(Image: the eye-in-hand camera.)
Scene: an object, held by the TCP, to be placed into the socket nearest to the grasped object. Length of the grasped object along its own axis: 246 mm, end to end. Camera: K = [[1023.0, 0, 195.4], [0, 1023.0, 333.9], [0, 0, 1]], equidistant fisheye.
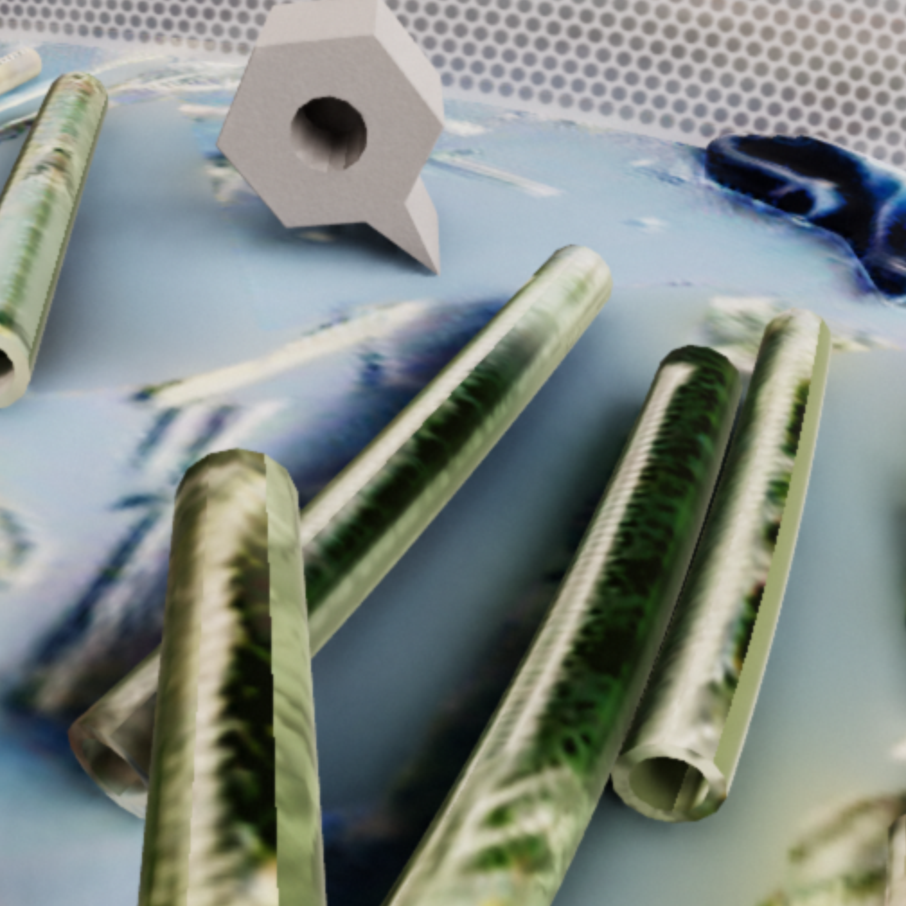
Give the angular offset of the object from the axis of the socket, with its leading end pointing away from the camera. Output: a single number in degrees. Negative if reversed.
8

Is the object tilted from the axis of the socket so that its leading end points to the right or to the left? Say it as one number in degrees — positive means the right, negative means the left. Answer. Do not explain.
-8

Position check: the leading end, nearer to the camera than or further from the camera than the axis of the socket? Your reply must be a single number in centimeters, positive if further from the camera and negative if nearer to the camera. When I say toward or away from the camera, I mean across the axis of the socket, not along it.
0.57

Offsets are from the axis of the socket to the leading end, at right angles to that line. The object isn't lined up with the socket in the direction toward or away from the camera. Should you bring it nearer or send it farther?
Nearer

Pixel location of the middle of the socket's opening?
(328, 134)

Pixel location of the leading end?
(236, 502)

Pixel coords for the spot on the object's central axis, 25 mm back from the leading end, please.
(236, 583)

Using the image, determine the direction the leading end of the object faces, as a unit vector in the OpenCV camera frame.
[0.03, -0.44, 0.90]

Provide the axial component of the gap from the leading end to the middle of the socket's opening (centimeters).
17.98

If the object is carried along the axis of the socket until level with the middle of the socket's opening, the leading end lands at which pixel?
(314, 147)

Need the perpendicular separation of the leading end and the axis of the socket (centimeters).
0.68
